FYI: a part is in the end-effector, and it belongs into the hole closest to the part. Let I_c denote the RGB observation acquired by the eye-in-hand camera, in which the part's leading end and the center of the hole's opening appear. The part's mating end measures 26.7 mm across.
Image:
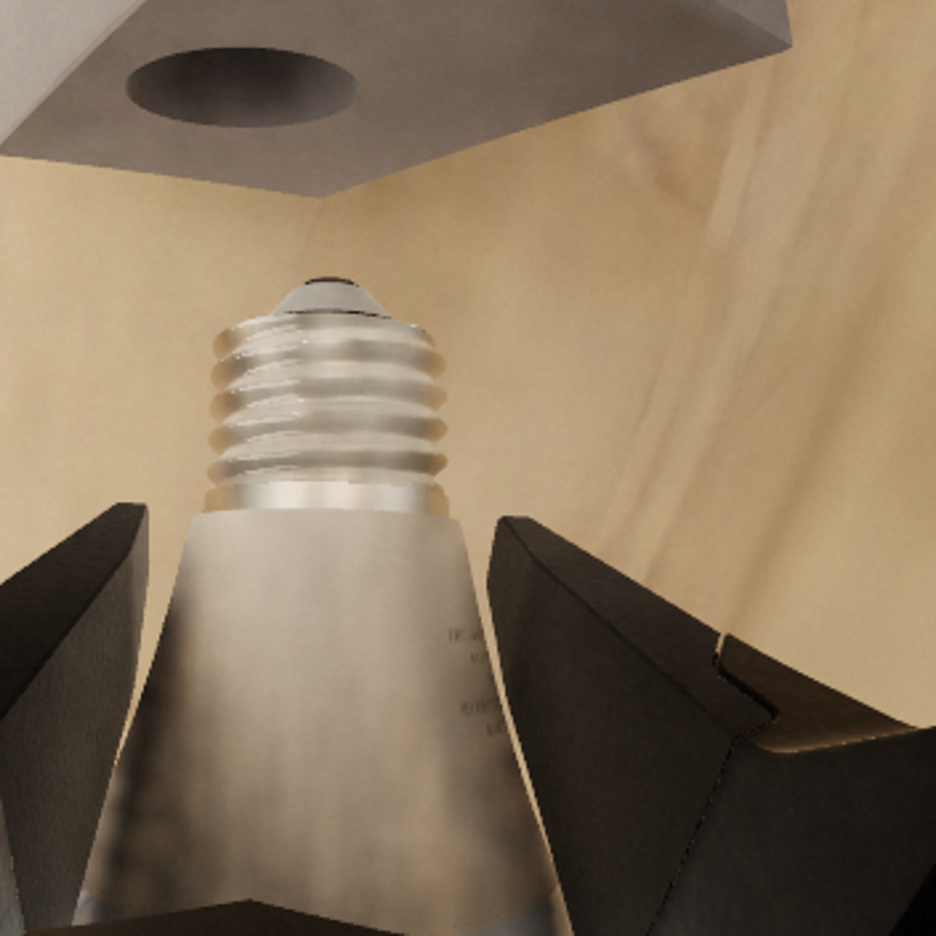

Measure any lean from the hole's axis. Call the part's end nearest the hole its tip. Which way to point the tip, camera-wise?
Toward the camera.

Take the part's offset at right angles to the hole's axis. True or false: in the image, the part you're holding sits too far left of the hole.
False
